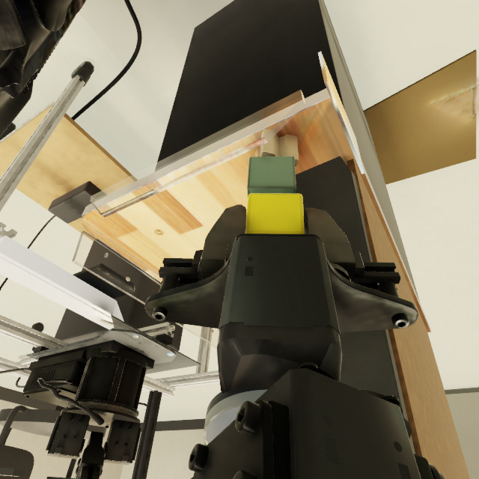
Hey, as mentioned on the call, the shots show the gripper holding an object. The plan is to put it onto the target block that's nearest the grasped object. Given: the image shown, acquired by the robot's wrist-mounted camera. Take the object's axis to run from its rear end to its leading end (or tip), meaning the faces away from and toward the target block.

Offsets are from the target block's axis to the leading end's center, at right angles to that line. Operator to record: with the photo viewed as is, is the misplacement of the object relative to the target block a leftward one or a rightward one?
Rightward
